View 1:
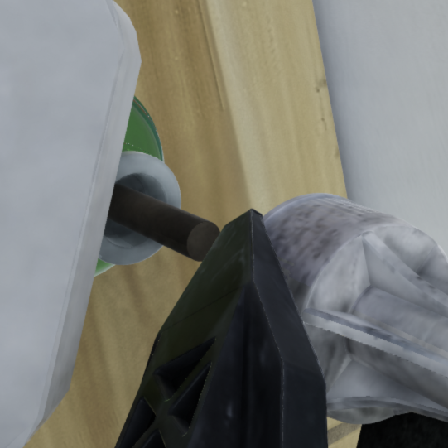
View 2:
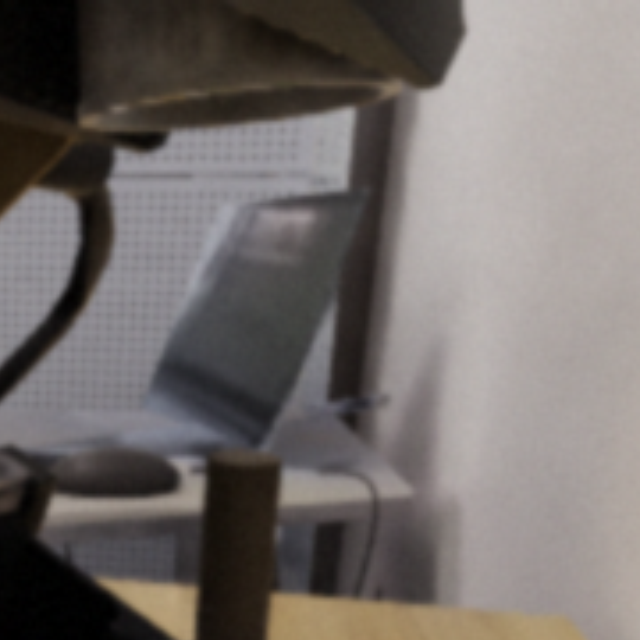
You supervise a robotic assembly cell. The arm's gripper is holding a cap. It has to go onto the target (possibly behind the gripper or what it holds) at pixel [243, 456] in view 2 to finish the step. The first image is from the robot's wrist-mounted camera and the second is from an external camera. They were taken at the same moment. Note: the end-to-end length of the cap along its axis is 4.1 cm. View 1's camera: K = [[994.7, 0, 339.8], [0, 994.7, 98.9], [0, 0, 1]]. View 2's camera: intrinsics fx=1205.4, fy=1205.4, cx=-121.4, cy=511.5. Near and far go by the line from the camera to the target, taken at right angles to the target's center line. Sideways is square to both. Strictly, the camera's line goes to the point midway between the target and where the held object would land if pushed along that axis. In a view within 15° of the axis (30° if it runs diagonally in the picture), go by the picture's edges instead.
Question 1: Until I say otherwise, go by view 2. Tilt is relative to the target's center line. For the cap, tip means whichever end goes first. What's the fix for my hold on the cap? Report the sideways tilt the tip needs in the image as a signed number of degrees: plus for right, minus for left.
-5°
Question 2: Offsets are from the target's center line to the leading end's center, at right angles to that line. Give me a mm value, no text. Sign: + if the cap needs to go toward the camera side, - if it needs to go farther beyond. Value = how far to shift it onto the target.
3
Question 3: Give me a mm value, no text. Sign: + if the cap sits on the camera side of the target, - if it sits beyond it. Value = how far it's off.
-3
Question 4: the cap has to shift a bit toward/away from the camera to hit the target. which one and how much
toward, 3 mm
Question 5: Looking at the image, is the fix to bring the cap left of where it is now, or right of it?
The fix is to bring it right.
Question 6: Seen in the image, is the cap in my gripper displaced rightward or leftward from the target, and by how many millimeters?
Leftward, 3 mm
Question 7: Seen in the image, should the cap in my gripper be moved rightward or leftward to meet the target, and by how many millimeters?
Rightward, 3 mm
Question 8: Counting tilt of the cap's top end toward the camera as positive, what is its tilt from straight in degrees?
-5°
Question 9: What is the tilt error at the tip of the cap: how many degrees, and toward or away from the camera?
5° toward the camera
